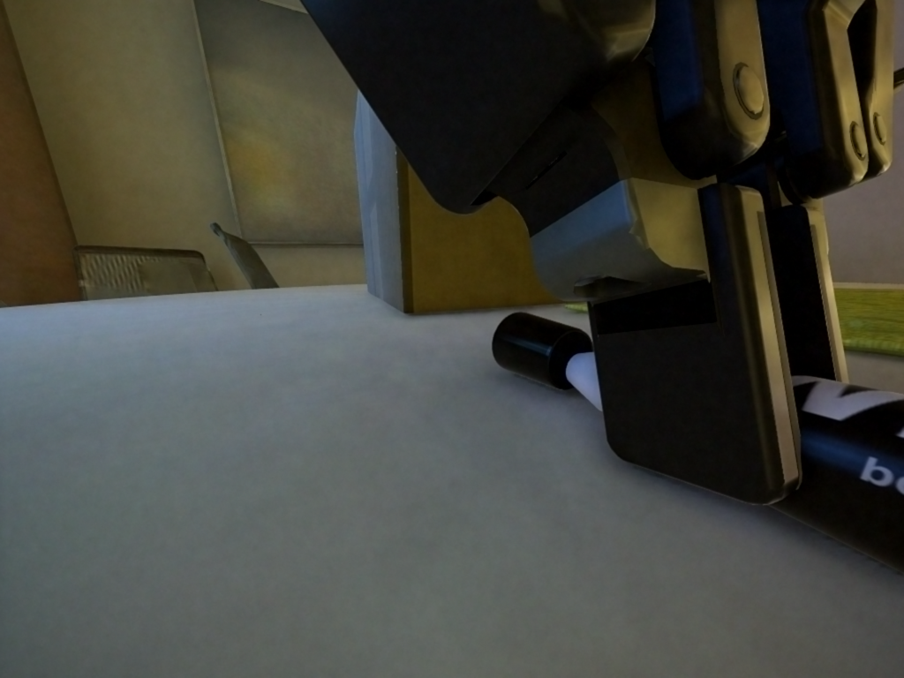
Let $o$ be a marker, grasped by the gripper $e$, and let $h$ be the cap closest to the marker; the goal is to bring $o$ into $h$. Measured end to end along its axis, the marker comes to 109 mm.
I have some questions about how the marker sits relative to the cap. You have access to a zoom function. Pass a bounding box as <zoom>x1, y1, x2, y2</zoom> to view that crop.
<zoom>530, 320, 640, 430</zoom>
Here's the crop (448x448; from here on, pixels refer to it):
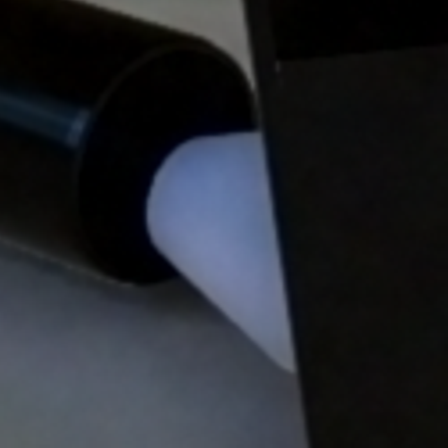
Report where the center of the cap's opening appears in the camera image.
(168, 165)
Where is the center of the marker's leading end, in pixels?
(195, 199)
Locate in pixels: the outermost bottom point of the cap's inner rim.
(127, 273)
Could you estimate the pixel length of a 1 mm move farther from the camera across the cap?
11.1
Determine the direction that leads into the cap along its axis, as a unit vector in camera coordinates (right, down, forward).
[-0.41, -0.20, 0.89]
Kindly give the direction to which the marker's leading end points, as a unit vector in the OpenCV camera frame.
[-0.41, -0.18, 0.89]
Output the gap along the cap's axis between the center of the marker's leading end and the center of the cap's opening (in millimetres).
1.6 mm
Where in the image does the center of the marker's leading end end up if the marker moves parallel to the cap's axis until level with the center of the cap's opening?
(174, 191)
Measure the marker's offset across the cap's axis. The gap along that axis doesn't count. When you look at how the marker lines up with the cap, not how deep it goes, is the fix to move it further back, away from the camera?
No
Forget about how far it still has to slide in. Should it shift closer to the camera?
Yes
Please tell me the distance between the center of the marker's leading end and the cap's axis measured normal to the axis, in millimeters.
2.0 mm
